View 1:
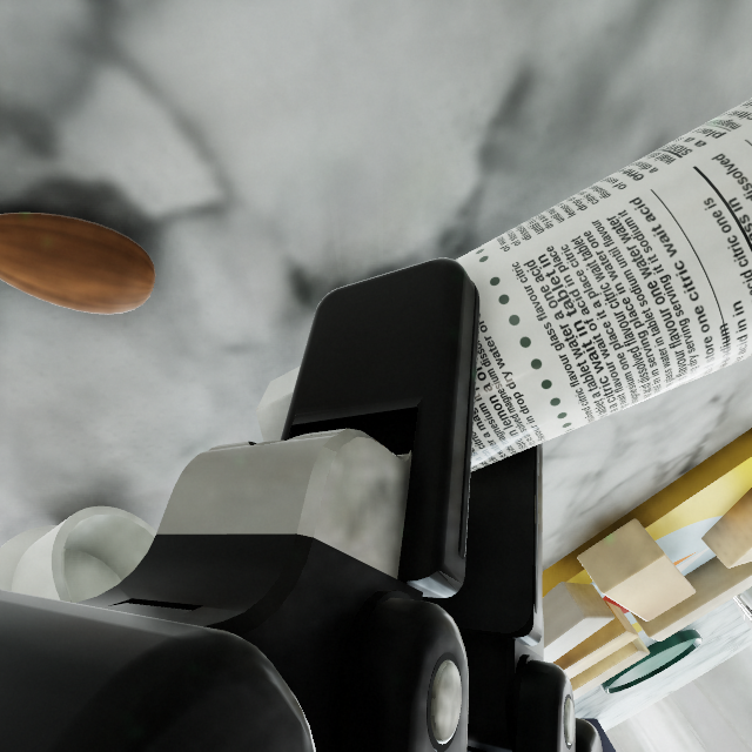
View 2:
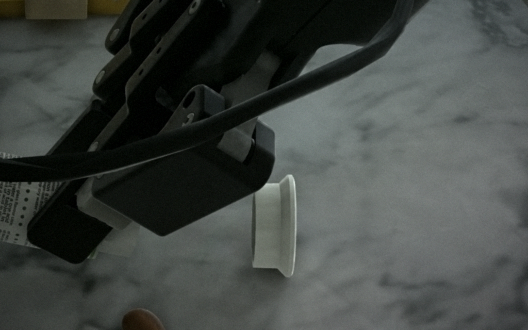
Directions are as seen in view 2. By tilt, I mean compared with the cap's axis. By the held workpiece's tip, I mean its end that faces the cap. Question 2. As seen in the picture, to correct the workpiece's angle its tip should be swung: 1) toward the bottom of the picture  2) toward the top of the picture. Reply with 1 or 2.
2
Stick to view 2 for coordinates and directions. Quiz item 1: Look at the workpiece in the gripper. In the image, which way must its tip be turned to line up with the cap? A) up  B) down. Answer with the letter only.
A
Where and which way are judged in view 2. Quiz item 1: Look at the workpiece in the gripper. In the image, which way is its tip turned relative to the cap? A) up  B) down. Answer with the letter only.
B
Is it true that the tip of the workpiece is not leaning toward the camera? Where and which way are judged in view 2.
Yes
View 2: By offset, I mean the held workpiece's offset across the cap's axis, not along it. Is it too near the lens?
Yes
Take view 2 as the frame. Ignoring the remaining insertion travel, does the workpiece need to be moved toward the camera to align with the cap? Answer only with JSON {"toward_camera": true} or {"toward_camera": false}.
{"toward_camera": false}
